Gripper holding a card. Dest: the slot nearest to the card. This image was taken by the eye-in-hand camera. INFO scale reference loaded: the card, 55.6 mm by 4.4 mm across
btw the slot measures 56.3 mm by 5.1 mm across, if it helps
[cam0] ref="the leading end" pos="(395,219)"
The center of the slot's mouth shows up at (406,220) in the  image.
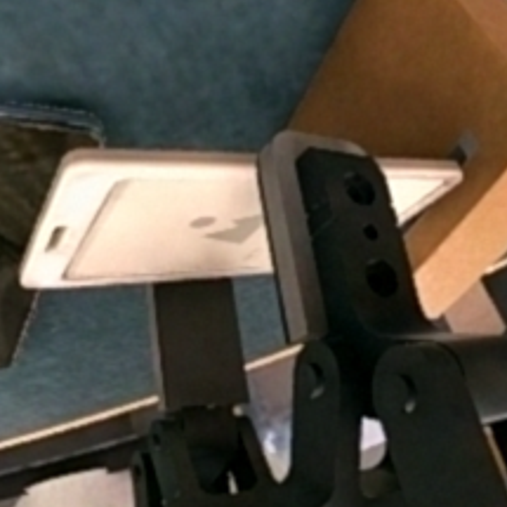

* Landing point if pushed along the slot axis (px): (404,218)
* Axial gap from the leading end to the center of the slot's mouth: 0.0031 m
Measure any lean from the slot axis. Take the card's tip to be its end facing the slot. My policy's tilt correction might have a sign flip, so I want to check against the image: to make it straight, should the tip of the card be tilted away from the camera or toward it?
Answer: The tip should be tilted toward the camera.
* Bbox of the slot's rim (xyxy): [355, 142, 468, 284]
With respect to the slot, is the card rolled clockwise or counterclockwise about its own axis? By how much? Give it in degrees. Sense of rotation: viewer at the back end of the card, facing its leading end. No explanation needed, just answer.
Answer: Clockwise, 12 degrees
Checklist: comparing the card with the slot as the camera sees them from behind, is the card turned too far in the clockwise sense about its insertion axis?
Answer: Yes
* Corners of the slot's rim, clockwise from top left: (458,142), (468,158), (362,284), (355,270)
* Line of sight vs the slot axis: 49 degrees
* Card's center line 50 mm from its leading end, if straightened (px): (226,228)
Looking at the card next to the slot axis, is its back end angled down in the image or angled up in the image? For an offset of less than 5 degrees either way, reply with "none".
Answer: none
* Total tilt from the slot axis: 4 degrees
